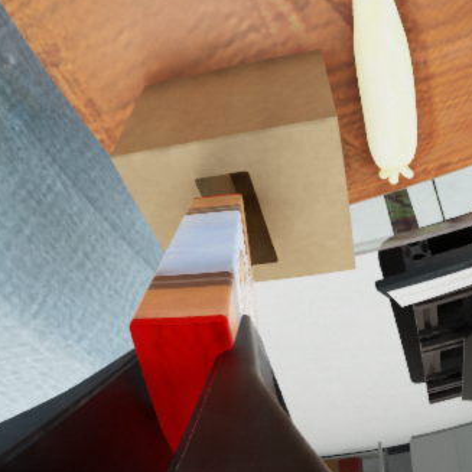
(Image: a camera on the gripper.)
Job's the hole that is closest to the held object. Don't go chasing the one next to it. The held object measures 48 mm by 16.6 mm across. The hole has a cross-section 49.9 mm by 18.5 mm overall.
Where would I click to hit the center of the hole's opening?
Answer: [240, 225]
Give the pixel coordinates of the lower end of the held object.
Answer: [226, 261]
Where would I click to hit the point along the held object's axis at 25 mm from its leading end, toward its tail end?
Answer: [221, 296]
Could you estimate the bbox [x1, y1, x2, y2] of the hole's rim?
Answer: [193, 170, 278, 267]
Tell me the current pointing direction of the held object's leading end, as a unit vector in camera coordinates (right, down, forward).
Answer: [0.02, -0.15, 0.99]
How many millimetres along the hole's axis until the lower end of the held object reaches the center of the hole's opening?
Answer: 14.0 mm
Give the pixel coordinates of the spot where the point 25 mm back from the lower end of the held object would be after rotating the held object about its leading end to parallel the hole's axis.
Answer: [220, 324]
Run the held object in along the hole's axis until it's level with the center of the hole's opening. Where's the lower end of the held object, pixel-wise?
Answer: [229, 230]
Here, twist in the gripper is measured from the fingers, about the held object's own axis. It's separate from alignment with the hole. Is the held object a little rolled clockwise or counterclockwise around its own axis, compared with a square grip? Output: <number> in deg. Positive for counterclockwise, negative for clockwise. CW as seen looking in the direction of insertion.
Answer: -9
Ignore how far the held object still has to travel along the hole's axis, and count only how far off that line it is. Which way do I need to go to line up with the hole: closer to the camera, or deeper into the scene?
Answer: Closer to the camera.
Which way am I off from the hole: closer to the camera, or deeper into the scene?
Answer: Deeper into the scene.
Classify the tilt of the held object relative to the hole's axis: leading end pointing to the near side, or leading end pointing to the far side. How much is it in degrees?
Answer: 28 degrees to the far side
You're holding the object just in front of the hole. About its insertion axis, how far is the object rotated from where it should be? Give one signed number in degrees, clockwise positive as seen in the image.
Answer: +7°
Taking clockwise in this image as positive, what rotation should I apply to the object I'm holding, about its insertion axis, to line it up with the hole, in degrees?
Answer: -7°
